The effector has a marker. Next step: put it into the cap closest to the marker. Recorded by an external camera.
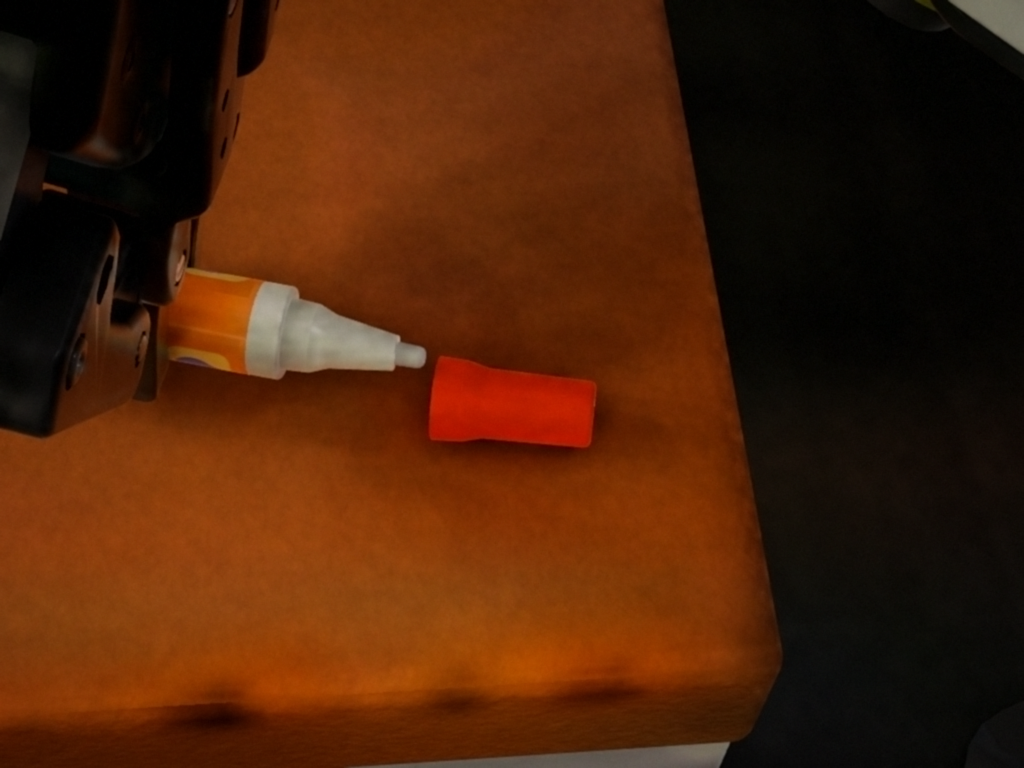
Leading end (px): [425, 358]
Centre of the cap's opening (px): [435, 397]
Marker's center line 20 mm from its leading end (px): [309, 337]
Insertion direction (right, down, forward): [0.99, 0.11, -0.05]
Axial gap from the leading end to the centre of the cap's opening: 1.7 mm
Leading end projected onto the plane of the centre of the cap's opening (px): [435, 359]
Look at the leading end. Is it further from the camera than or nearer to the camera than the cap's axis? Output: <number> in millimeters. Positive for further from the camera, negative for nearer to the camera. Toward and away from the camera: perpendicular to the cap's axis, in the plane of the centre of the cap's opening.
-7.1
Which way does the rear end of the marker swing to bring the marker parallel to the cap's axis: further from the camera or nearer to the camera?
Further
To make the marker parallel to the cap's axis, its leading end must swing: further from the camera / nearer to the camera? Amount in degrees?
2 degrees nearer
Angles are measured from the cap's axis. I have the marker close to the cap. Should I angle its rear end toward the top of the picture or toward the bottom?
Bottom
